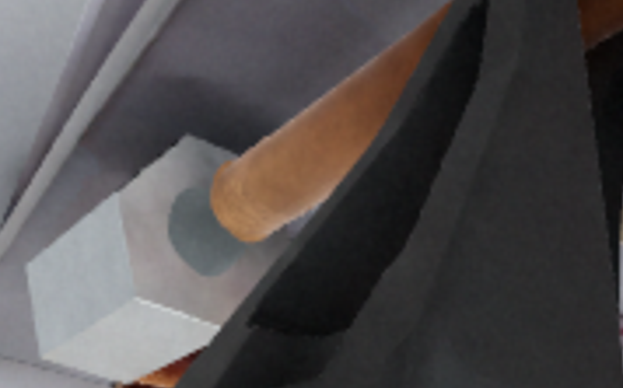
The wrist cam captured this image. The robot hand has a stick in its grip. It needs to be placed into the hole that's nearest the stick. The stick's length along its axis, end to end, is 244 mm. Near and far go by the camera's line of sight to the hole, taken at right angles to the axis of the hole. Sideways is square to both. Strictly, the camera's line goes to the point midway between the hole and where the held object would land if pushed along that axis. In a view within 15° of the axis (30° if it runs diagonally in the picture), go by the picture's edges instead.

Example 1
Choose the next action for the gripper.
Swing the stick's back end 6° away from the viewer, pivoting on its leading end. Move the stick 1 mm toward the bottom of the picture and 9 mm toward the viewer. Then guide it straight in.
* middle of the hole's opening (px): [209, 229]
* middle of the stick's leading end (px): [248, 199]
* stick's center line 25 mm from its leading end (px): [292, 171]
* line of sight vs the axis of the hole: 29°
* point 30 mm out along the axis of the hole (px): [271, 188]
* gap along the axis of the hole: 6 mm
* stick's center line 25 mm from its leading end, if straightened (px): [301, 164]
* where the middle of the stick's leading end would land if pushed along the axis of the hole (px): [236, 207]
